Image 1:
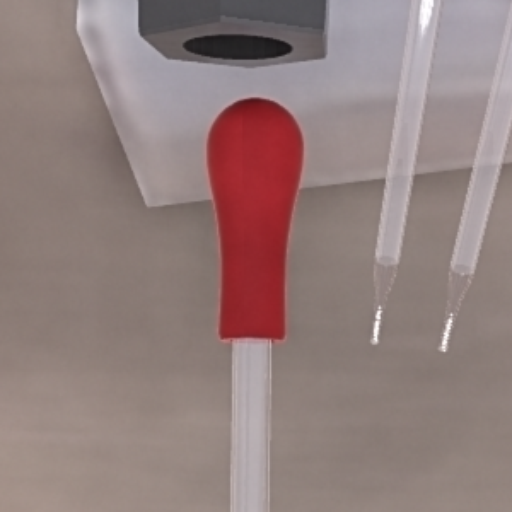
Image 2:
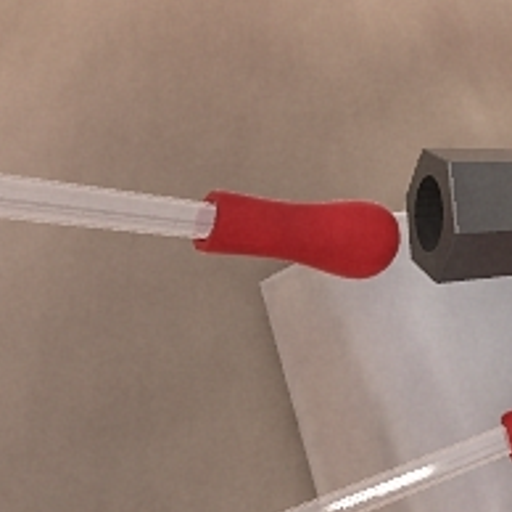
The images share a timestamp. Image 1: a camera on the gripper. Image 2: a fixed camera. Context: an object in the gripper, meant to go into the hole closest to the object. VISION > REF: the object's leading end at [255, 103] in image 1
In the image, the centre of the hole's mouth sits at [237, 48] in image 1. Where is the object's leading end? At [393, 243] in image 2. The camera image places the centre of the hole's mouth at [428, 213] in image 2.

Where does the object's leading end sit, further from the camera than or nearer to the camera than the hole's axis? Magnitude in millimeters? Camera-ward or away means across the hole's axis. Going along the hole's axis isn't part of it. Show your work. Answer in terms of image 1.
Image 1: leading end at [255, 103], hole at [237, 48]
Image 2: leading end at [393, 243], hole at [428, 213]
Let g be the gap along the axis, d the offset away from image 1's camera, and s the offset to the right in image 1
s ≈ 2.9 mm
In image 1 it looks 7.6 mm out along the axis: 0.98 g + 0.2 d = 7.6
In image 2 it looks 5.9 mm across the axis (down is positive): 0.58 d + 0.81 s = 5.9
Solving: g = 6.5 mm, d = 6.1 mm
Answer: 6.1 mm further
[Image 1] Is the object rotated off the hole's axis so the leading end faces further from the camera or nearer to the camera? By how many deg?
18° further
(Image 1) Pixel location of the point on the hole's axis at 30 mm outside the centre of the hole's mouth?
[233, 257]
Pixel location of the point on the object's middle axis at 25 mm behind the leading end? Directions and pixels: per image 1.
[253, 261]
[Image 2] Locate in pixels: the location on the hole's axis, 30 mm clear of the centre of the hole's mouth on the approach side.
[276, 220]
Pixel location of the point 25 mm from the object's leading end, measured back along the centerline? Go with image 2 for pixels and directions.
[278, 229]
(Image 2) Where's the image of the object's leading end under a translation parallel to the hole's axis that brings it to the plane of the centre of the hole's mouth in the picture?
[422, 241]
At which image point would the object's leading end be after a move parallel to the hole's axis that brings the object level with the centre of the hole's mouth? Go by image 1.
[257, 57]
